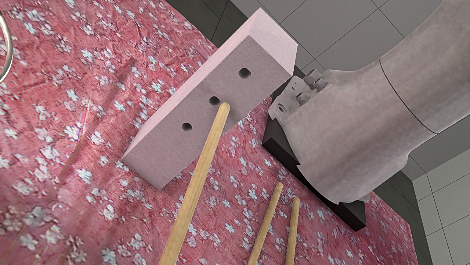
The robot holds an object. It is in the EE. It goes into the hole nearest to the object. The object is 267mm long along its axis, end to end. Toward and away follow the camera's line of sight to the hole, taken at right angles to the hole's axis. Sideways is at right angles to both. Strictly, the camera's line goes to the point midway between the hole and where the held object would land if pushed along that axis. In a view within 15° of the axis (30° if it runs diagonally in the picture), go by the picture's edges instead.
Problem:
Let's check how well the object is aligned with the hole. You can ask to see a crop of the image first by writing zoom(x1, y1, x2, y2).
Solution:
zoom(170, 60, 270, 160)
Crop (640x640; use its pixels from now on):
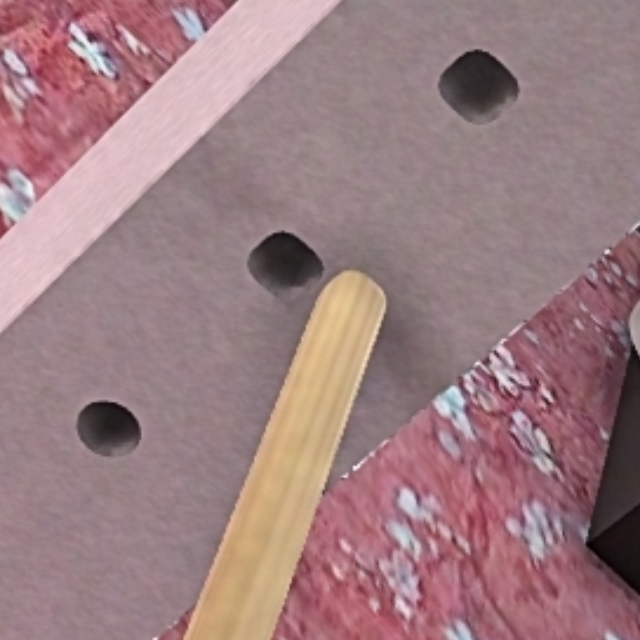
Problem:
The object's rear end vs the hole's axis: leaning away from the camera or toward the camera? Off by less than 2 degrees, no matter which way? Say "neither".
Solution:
neither
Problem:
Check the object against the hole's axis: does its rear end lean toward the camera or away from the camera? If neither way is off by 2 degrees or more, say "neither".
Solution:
neither
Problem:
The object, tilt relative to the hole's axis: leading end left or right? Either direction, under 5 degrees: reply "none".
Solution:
none
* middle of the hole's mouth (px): (285, 266)
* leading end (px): (356, 291)
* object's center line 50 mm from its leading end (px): (266, 533)
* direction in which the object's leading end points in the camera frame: [0.16, -0.52, 0.84]
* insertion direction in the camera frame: [0.17, -0.53, 0.83]
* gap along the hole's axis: 4.0 mm
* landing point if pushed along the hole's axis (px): (363, 274)
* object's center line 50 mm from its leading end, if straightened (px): (261, 537)
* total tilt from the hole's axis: 1 degree
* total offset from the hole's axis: 8.9 mm
